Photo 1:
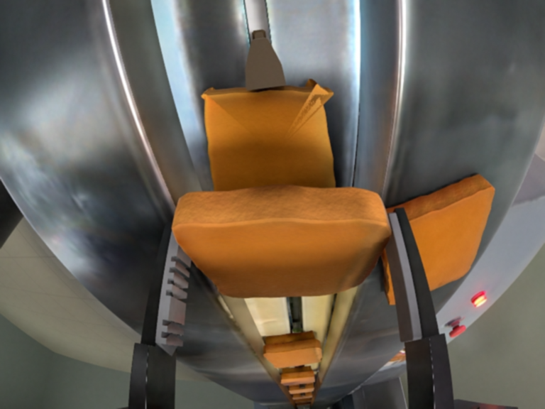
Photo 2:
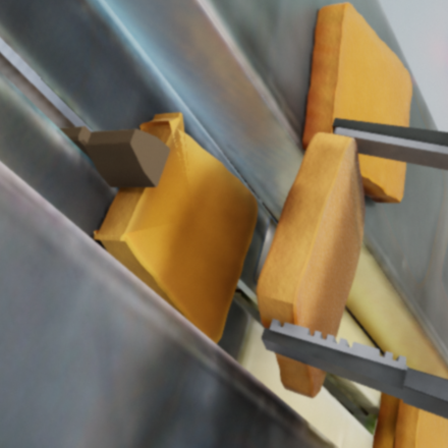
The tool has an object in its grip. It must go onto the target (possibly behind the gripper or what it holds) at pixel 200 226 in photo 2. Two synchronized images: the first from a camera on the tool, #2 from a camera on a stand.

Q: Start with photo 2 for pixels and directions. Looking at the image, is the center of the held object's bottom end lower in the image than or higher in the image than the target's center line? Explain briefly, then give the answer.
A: Leading end at [301, 257], target at [200, 226]
Gap along the axis ≈ 30.8 mm
Pushed straight on, it lands at [232, 253]
Its miss has a component of 25.2 px down in the image
Scale that way ≈ 2.54 px/mm
Offset = 25.2 / 2.54 = 9.9 mm
Answer: Lower
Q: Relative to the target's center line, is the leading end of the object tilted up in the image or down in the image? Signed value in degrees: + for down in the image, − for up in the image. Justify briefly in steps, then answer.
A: Leading end at [301, 257]
10 mm back along its center line: [327, 264]
If it were straight, that would be at [326, 259]
The difference has a component of 5.0 px down in the image
At about 2.68 px/mm, that's 5.0 / 2.68 = 1.9 mm
Its tail end leans asin(1.9 / 10) = 11° that way, so its leading end points up in the image
Answer: -11
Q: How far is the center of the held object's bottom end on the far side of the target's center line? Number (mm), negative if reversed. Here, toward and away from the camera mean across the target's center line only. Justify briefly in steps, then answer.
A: Photo 2: leading end at [301, 257], target at [200, 226]
Photo 1: leading end at [287, 247], target at [273, 164]
Let g be the gap along the axis, d the offset away from photo 2's camera, and s the offset downward in photo 2
s ≈ 9.9 mm
In photo 2 it looks 39.1 mm out along the axis: 0.84 g + 0.55 d - 0.01 s = 39.1
In photo 1 it looks 2.9 mm across the axis (right is positive): 0.48 d - 0.88 s = 2.9
Solving: g = 30.8 mm, d = 24.2 mm
Answer: 24.2
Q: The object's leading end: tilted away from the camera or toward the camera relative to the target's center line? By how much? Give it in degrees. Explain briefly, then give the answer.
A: If it were straight, the object would be seen about 64° from end-on
It's seen about 77° from end-on
Its tail end leans 77 - 64 = 13° away from the camera, so its leading end points toward the camera
Answer: Toward, 13 deg
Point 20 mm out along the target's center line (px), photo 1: [275, 187]
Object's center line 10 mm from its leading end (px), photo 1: [288, 267]
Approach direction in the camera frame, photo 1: [-0.05, -0.63, 0.77]
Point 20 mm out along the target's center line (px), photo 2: [245, 228]
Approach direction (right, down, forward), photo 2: [-0.80, 0.03, 0.60]
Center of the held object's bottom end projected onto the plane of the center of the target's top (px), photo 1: [282, 204]
